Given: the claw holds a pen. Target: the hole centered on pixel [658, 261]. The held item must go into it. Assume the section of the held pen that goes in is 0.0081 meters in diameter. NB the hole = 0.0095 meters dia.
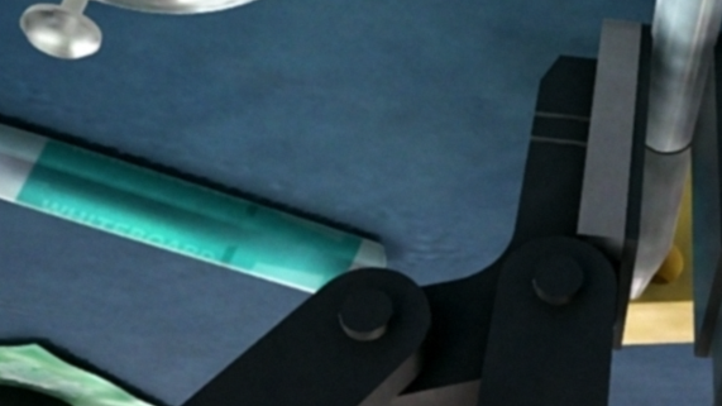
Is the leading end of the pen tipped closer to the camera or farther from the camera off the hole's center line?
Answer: Closer
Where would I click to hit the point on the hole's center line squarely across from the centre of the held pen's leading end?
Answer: (659,255)
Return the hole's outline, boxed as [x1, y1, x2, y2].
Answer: [633, 238, 683, 284]
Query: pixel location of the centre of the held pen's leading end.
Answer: (632,291)
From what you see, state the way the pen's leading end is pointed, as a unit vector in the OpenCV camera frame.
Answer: [-0.07, 0.59, 0.80]
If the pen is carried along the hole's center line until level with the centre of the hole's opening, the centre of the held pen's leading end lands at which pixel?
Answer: (631,297)
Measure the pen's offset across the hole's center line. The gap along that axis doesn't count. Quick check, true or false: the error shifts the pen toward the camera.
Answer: True
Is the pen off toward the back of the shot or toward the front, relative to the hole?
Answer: Toward the front
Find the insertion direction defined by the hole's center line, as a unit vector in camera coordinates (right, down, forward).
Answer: [-0.07, 0.56, 0.82]
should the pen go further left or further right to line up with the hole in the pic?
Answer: further right
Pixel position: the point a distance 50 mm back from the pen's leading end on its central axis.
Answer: (661,146)
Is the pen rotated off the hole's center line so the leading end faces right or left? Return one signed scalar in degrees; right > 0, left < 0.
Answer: 0.5
